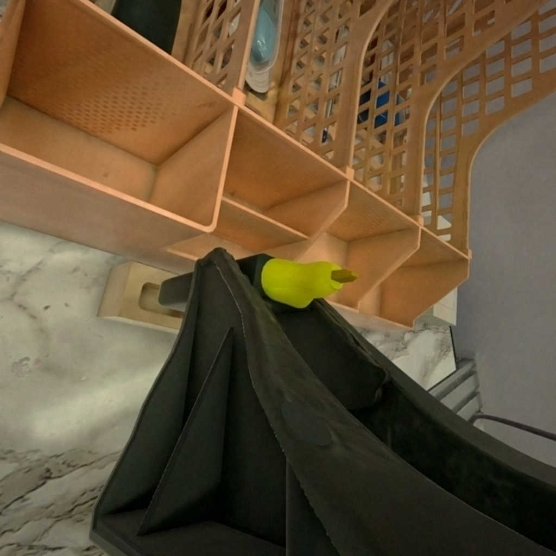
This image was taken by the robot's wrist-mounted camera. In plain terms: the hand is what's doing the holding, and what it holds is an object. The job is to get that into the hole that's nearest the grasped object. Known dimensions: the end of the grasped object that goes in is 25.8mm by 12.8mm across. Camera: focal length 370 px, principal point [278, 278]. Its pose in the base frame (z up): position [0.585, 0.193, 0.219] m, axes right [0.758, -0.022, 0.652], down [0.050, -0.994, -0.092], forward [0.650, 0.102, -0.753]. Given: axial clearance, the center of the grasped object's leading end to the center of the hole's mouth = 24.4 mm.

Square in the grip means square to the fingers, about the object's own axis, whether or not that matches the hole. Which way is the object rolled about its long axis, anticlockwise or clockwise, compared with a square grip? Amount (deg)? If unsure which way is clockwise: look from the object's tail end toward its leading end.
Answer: Clockwise, 1 degree
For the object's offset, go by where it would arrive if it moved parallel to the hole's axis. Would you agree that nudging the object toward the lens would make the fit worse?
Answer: Yes
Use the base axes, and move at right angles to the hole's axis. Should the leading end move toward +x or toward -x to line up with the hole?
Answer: +x
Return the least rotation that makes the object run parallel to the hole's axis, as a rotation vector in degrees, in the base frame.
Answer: [1, 0, 0]
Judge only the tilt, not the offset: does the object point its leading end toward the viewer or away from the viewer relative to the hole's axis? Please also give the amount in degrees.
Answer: 0 degrees
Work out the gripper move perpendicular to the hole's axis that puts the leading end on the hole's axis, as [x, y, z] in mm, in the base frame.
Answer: [2.8, 0.0, 0.0]
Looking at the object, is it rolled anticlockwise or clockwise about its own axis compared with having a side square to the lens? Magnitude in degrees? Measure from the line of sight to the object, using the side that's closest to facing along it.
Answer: Clockwise, 22 degrees
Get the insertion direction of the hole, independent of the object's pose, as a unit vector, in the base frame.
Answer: [0.00, 0.00, -1.00]
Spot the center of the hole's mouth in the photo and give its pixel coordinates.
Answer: [165, 301]
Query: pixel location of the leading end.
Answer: [182, 298]
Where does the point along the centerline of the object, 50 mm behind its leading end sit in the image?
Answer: [244, 289]
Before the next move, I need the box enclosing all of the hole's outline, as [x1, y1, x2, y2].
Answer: [136, 280, 191, 320]
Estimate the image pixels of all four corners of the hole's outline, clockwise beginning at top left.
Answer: [143, 280], [191, 294], [186, 320], [136, 308]
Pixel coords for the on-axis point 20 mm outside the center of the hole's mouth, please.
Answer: [183, 299]
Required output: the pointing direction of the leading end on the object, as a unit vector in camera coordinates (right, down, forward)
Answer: [-0.65, 0.11, 0.75]
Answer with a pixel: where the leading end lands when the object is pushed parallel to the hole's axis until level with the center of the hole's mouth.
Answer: [160, 300]
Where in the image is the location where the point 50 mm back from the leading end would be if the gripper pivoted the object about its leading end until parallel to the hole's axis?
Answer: [244, 291]
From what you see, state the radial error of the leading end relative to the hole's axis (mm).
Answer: 2.8 mm
